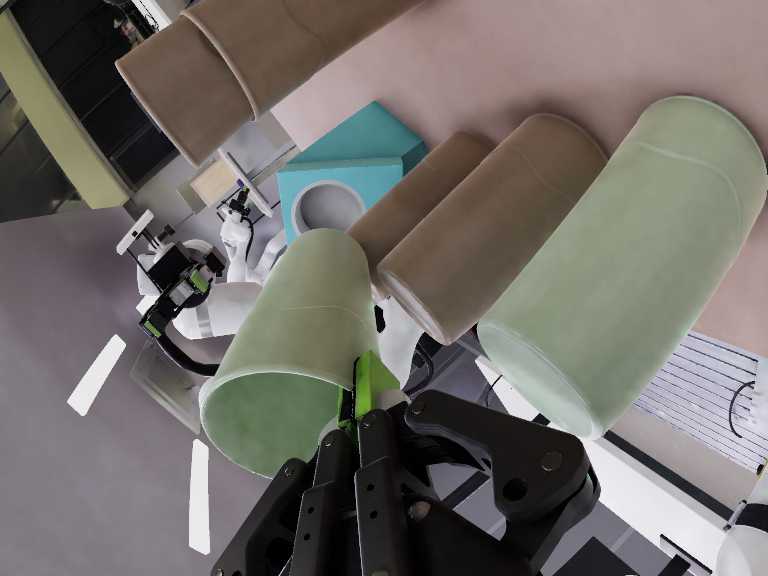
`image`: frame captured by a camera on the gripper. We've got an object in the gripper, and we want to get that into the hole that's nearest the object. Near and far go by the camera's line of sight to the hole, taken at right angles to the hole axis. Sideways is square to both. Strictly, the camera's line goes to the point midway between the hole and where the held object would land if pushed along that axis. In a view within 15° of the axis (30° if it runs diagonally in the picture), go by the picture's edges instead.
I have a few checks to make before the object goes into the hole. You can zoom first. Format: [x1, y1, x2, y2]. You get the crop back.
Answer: [130, 110, 500, 480]
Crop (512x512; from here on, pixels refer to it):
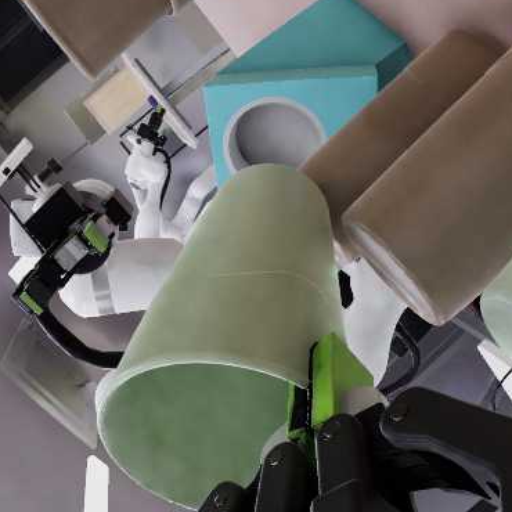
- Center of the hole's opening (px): (274, 148)
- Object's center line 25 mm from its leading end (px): (265, 239)
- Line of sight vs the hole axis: 20 deg
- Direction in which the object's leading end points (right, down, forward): [-0.03, -0.53, 0.85]
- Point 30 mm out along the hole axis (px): (269, 161)
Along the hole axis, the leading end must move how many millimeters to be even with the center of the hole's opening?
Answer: Unclear at this size: probably 107 to 149 mm. A closer look would help.
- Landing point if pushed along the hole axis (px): (289, 149)
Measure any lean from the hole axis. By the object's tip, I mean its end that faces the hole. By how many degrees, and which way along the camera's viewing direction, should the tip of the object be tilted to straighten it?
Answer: 2° away from the camera
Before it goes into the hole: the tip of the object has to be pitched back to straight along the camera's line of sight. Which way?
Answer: Away from the lens
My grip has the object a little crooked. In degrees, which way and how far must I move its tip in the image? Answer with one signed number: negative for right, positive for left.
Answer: -2°
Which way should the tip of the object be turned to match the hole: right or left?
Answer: Right
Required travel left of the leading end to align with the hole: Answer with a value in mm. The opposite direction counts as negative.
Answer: 11.0
